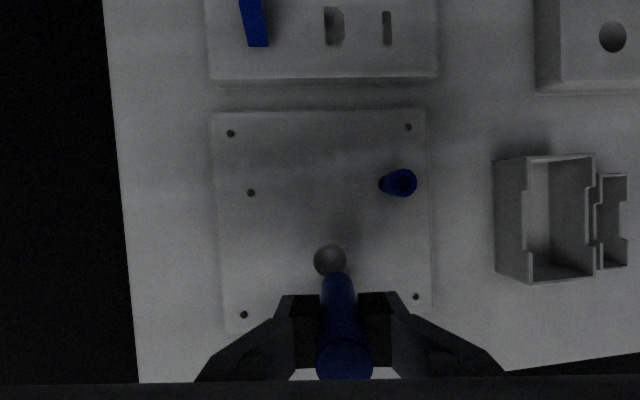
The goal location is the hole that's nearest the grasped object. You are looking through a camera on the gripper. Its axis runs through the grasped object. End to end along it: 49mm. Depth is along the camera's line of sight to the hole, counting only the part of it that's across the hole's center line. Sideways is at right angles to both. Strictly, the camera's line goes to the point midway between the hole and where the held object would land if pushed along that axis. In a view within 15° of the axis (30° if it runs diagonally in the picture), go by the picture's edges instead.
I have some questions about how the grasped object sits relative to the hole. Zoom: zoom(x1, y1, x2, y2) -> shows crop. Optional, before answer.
zoom(220, 190, 420, 390)
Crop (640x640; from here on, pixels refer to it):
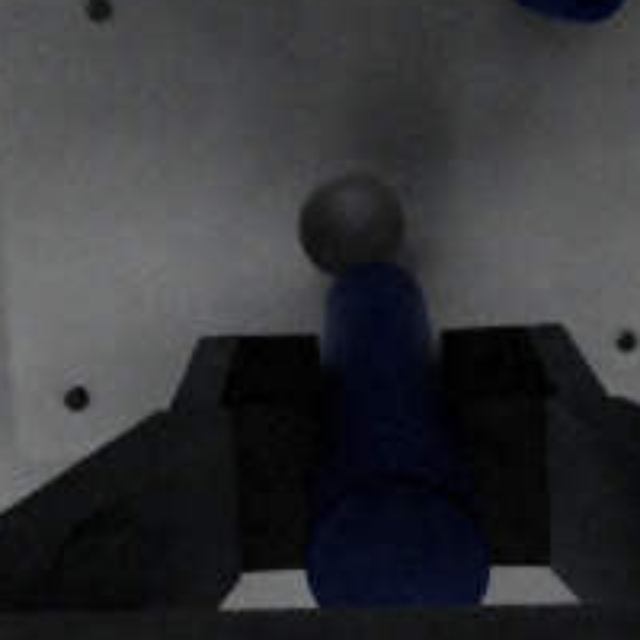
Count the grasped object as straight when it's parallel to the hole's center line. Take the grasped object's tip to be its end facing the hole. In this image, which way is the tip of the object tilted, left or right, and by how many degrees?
Right, 7 degrees
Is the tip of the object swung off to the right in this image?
Yes.
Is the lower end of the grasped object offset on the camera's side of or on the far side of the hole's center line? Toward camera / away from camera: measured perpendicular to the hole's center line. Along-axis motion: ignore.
far side
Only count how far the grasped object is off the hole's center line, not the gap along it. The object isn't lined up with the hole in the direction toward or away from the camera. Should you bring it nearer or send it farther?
Nearer
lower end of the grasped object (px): (375, 309)
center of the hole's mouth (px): (352, 226)
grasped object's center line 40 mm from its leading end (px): (391, 491)
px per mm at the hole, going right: 6.2
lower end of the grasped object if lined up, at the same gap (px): (355, 233)
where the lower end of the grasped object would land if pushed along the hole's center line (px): (371, 299)
